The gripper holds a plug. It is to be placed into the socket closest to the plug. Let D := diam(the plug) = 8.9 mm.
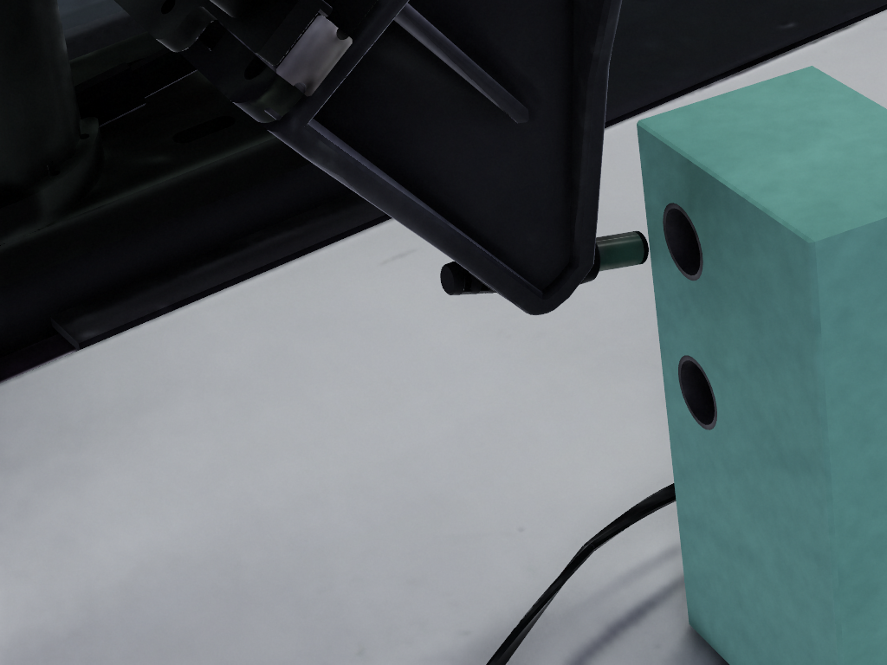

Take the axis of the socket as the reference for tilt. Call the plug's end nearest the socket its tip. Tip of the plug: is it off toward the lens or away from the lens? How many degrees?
Away from the lens, 10°
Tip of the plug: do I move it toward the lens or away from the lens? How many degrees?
Toward the lens, 10°
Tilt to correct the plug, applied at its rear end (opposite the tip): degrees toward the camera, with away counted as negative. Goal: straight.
-10°
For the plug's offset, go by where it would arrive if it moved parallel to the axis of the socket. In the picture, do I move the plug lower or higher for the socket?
Move it lower in the picture.
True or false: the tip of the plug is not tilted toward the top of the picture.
True
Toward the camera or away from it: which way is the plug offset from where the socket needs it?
Away
